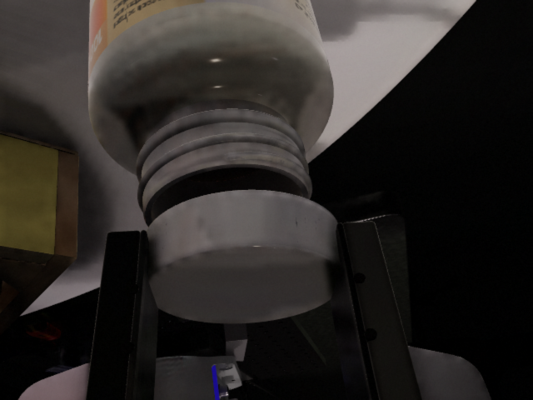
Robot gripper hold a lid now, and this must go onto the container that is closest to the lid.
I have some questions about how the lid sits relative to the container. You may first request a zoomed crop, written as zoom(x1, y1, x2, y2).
zoom(60, 50, 350, 340)
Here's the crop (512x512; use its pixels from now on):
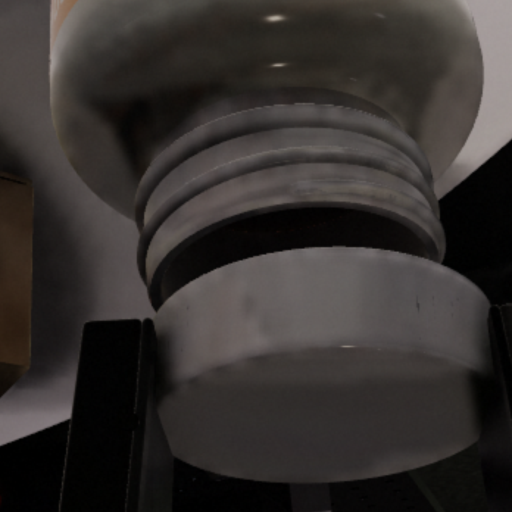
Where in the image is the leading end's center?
(323, 335)
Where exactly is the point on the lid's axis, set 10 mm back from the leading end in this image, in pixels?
(327, 415)
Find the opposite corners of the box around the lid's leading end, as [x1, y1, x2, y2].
[150, 245, 493, 403]
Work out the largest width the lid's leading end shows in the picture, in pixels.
344 px
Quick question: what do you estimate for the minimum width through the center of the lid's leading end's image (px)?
157 px
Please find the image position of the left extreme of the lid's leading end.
(153, 348)
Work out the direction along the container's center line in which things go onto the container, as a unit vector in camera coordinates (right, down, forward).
[-0.15, -0.85, 0.51]
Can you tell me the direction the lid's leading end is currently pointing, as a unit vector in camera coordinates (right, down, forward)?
[-0.07, -0.86, 0.51]
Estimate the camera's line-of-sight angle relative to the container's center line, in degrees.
60°
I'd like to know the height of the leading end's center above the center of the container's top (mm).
6 mm
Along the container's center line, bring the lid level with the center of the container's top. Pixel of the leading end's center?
(316, 290)
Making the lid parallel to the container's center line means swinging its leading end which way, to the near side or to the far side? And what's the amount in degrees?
0°
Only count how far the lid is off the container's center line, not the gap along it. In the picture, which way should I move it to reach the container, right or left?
left
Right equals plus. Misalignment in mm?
2 mm
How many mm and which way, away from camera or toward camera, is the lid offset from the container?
2 mm away from the camera.
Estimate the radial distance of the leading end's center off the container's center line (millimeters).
3 mm
